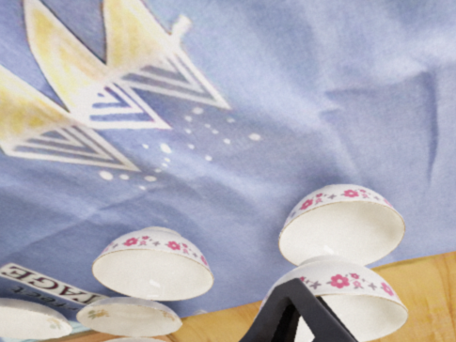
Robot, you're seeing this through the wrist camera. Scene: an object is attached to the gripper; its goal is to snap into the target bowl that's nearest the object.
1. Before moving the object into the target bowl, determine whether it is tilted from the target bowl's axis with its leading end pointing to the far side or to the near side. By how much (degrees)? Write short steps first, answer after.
Leading end at (325,270)
20 mm back along its center line: (327,298)
If it were straight, that would be at (329,298)
The difference has a component of 0.2 px to the near side
At about 0.63 px/mm, that's 0.2 / 0.63 = 0.3 mm
Its back end leans asin(0.3 / 20) = 1° that way, so its leading end points to the far side
Answer: Far side, 1 degree

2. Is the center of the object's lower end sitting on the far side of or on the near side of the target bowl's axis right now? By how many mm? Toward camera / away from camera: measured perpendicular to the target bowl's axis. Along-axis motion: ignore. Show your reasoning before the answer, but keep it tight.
Leading end at (325,270), target bowl at (341,241)
Gap along the axis ≈ 30.1 mm
Pushed straight in, it lands at (321,231)
Its miss has a component of 13.0 px to the near side
Scale that way ≈ 0.78 px/mm
Offset = 13.0 / 0.78 = 16.7 mm
Answer: Near side, 16.7 mm

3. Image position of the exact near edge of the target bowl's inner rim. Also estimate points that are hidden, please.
(337,203)

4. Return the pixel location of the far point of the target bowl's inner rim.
(343,269)

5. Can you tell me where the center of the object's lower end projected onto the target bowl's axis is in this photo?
(346,278)

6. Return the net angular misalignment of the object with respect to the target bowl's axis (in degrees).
2 degrees

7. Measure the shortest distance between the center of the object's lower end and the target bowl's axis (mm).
21.1 mm
